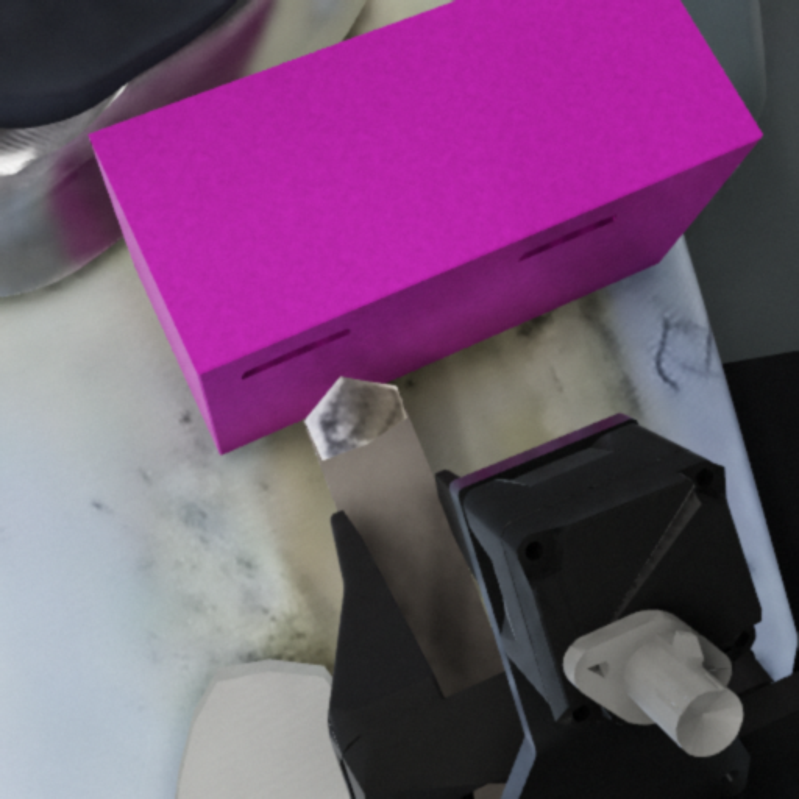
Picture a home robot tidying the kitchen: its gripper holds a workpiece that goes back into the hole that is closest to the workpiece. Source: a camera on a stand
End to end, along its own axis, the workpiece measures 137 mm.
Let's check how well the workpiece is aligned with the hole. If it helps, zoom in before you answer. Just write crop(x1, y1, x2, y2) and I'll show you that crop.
crop(170, 230, 650, 710)
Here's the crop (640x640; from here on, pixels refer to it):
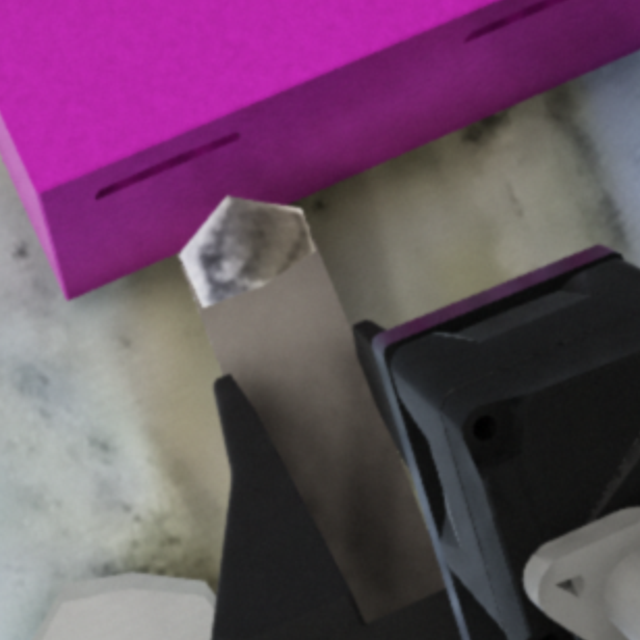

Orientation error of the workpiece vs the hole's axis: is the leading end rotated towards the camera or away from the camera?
Towards

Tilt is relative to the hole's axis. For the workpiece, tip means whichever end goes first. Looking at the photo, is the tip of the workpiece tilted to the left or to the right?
To the right.

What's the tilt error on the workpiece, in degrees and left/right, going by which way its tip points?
4° right

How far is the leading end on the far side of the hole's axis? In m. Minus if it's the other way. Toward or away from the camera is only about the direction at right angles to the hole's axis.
0.0147

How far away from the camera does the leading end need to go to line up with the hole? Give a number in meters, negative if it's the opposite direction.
-0.0147
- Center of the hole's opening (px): (168, 164)
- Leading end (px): (225, 196)
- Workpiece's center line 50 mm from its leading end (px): (325, 451)
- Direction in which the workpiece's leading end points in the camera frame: [-0.36, -0.93, 0.00]
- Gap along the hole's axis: 0.0058 m
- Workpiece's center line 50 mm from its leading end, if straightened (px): (347, 444)
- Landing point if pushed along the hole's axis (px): (212, 168)
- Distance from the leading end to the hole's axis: 0.0161 m
